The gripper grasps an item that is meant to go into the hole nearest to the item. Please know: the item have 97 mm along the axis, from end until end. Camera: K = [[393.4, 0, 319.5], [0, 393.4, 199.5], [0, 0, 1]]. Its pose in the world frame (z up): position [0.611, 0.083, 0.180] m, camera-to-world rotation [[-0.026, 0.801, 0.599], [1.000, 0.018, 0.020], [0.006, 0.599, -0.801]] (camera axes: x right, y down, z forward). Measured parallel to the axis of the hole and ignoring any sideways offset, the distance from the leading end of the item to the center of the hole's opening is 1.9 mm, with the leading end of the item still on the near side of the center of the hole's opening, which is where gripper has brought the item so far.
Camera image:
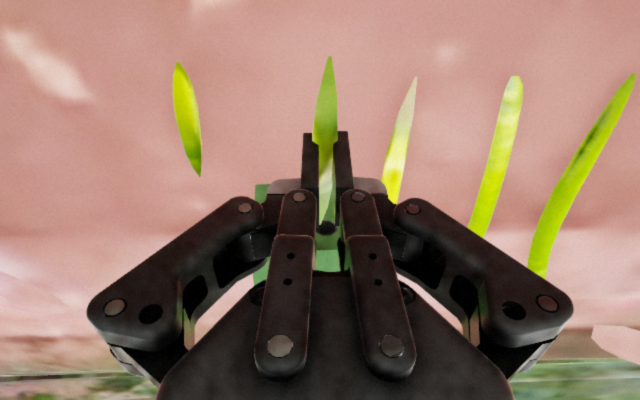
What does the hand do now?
Tilt the item's rear end 12.7° farther from the camera, pivoting on its leading end. Move the item 0.0030 m right. Then slide it straight in.
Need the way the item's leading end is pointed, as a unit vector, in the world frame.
[0.98, -0.01, -0.22]
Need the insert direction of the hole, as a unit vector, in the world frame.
[1.00, 0.00, 0.00]
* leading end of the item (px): (319, 224)
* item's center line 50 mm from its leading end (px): (323, 155)
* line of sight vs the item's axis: 37.0°
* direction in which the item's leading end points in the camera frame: [-0.03, 0.65, 0.76]
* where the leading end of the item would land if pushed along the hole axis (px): (319, 227)
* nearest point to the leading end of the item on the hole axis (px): (325, 225)
